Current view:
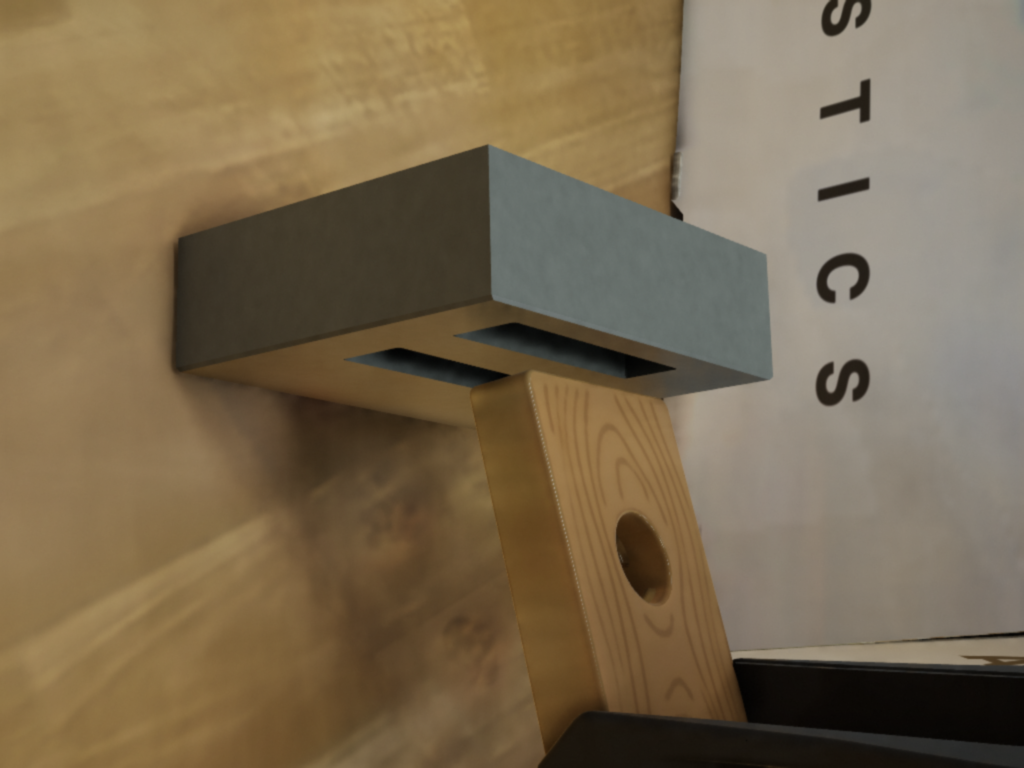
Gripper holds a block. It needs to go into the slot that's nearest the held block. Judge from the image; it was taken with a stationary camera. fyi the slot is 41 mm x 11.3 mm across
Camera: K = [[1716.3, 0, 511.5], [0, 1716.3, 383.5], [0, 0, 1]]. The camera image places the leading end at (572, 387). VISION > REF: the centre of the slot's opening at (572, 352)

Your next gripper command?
Swing the block's back end 11° to the left and 3° further from the camera, pivoting on its leading end. Turn it 4° anticlockwise, as seen from its back end. Shift the block 5.8 mm nearer to the camera. Then slide it straight in.
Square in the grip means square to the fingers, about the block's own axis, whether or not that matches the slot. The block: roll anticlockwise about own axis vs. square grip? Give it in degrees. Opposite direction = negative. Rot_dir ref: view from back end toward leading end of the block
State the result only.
0
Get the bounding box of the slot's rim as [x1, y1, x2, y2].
[451, 322, 681, 379]
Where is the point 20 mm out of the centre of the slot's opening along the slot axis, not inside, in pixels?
(576, 487)
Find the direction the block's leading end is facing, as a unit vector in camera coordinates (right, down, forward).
[-0.20, -0.94, 0.26]
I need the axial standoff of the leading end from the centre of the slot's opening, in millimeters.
4.0 mm
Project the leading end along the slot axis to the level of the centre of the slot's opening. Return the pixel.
(572, 361)
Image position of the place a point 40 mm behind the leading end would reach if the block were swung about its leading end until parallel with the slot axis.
(581, 657)
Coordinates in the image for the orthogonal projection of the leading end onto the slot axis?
(573, 379)
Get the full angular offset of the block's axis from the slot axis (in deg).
11°
